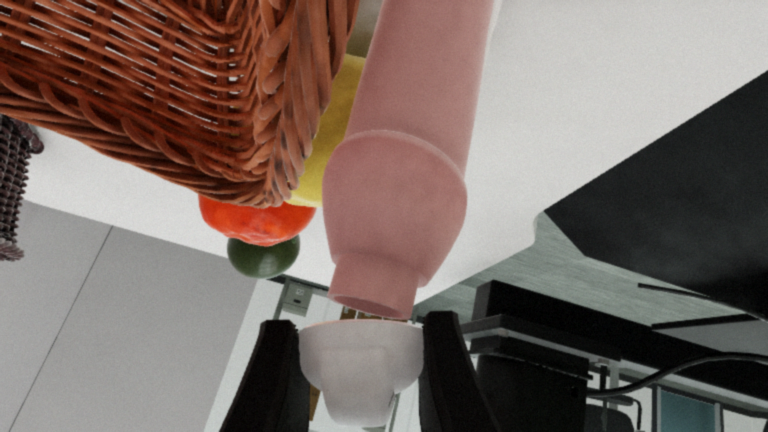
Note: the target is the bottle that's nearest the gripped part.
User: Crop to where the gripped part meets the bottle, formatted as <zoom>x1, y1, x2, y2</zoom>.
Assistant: <zoom>280, 250, 460, 430</zoom>
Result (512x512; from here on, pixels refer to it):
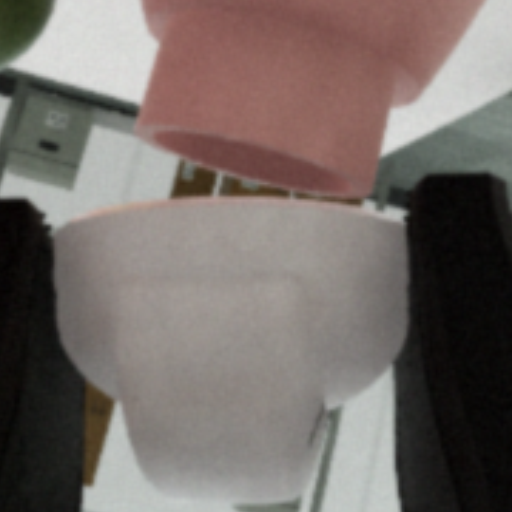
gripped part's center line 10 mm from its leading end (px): (234, 364)
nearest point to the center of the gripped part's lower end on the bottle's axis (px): (237, 223)
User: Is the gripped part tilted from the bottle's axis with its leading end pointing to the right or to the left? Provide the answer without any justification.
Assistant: left
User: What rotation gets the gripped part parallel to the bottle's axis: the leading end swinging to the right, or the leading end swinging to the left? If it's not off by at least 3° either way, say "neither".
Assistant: right
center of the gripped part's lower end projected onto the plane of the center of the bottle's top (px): (250, 171)
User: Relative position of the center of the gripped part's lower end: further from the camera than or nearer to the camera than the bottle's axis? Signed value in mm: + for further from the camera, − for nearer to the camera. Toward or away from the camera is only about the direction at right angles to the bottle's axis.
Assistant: +4.1
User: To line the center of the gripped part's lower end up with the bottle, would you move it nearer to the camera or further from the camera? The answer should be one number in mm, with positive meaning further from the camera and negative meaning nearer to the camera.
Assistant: -4.1
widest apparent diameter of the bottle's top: 248 px
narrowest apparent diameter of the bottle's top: 40 px
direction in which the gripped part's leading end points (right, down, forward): [-0.01, -0.91, 0.41]
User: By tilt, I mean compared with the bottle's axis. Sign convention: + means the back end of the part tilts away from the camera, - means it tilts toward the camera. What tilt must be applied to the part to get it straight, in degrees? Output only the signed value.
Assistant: +4
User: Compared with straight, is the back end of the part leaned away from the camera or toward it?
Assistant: Toward the camera
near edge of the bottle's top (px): (257, 142)
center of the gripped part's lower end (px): (236, 229)
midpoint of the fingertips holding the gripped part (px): (233, 255)
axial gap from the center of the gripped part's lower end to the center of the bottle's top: 4.7 mm
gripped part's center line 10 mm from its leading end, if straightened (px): (202, 360)
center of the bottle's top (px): (252, 163)
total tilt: 14°
